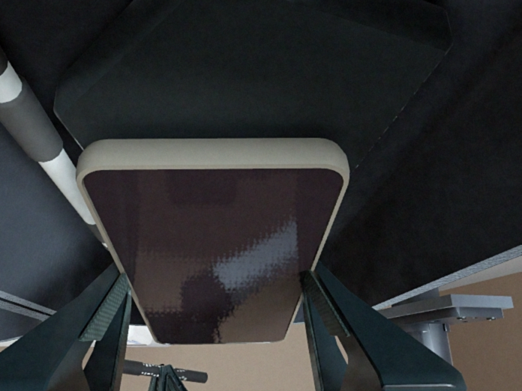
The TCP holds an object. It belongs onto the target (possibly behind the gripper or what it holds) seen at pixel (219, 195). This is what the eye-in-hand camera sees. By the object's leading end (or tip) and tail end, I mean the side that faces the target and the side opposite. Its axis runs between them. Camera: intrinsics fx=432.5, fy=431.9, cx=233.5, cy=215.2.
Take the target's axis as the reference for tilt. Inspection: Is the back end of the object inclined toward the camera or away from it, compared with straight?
The back end is inclined 12° toward the camera.
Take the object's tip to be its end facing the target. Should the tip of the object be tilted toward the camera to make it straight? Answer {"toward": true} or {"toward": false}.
{"toward": true}
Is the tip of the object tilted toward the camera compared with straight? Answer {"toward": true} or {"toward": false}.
{"toward": false}
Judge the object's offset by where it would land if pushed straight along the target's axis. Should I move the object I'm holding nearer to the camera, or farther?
I should move it nearer.
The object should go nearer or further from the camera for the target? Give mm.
Nearer, 27.0 mm.
